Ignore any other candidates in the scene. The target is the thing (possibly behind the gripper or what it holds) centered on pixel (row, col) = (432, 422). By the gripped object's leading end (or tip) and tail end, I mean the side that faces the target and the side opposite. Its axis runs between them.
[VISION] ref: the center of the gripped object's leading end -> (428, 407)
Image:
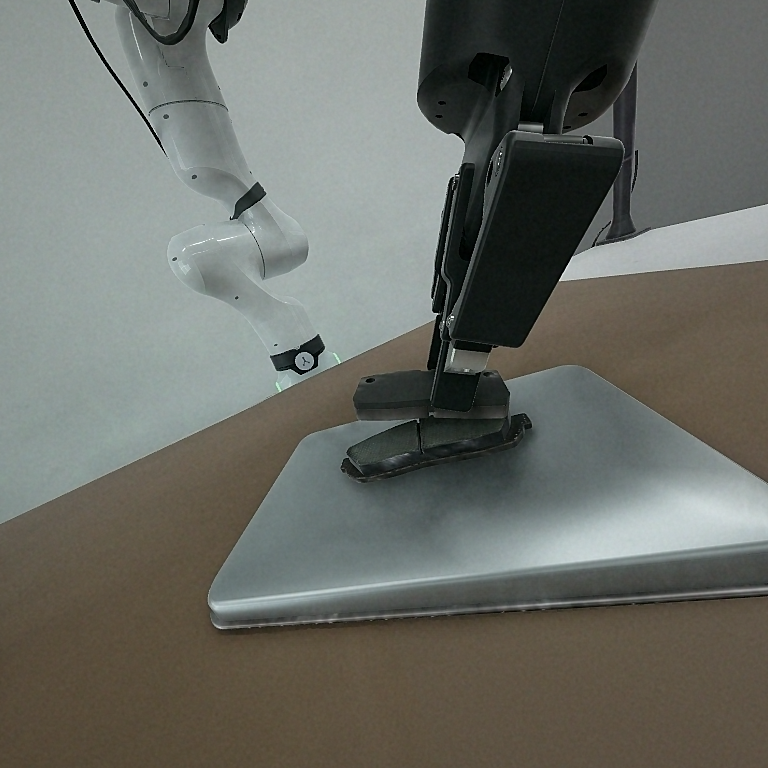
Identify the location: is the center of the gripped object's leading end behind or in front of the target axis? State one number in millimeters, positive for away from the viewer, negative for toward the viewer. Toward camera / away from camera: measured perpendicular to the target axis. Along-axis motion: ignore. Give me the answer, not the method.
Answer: 5.7
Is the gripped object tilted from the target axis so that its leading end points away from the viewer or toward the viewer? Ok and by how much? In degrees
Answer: 5 degrees away
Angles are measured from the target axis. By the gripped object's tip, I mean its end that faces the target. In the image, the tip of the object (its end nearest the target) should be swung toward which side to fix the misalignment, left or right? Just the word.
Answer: right
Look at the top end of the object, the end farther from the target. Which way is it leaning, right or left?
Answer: Right
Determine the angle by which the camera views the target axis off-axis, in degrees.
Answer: 56
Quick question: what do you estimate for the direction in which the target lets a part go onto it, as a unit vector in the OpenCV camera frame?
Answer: [0.35, 0.86, 0.36]
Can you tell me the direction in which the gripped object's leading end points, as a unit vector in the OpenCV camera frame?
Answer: [0.13, 0.88, 0.45]
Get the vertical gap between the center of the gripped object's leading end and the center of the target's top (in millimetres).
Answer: 11.5
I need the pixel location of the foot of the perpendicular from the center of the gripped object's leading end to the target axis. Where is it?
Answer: (417, 416)
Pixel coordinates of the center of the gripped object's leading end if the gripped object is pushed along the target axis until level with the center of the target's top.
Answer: (433, 423)
